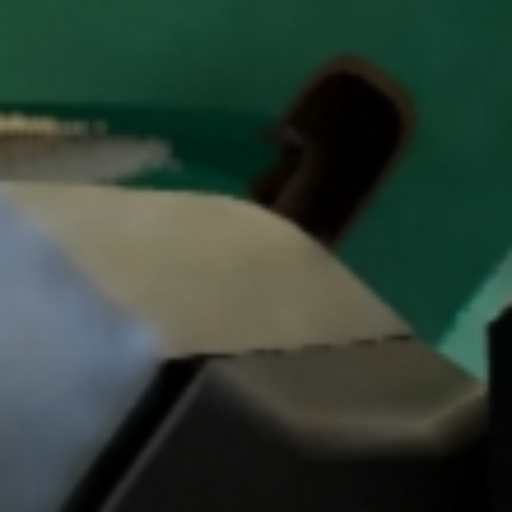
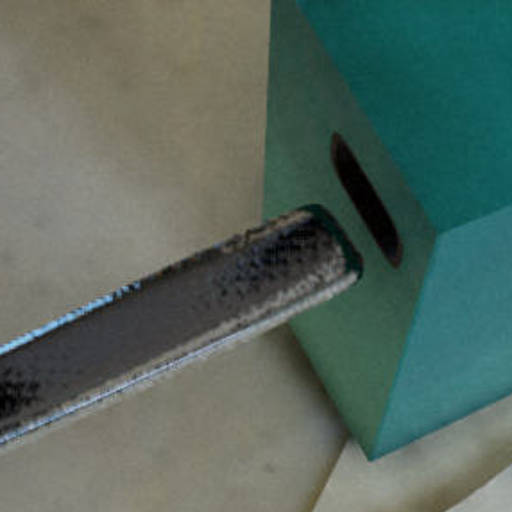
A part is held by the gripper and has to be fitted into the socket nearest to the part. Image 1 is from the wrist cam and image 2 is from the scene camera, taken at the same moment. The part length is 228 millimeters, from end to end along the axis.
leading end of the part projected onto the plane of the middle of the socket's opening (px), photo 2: [375, 225]
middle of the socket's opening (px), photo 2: [365, 200]
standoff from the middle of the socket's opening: 4.9 mm
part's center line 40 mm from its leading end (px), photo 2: [99, 353]
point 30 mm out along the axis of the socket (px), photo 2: [179, 273]
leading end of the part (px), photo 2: [346, 237]
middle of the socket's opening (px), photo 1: [313, 174]
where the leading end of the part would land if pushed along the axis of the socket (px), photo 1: [274, 194]
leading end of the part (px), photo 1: [255, 190]
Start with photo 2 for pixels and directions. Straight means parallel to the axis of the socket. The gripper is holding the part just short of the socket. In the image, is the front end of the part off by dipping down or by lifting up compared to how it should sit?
up
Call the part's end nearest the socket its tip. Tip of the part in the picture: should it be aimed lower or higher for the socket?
lower
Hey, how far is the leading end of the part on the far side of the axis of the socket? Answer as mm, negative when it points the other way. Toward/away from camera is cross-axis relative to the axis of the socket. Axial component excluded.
0.1
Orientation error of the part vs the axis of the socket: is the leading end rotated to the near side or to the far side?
far side
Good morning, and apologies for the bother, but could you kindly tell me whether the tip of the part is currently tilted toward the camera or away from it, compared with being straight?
Away
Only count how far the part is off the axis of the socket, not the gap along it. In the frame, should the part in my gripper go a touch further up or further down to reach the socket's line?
up
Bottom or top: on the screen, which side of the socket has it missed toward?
bottom
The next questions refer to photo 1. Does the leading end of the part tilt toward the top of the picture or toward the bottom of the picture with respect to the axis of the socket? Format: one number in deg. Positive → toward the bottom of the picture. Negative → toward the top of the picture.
-4
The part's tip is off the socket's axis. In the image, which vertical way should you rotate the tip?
Down
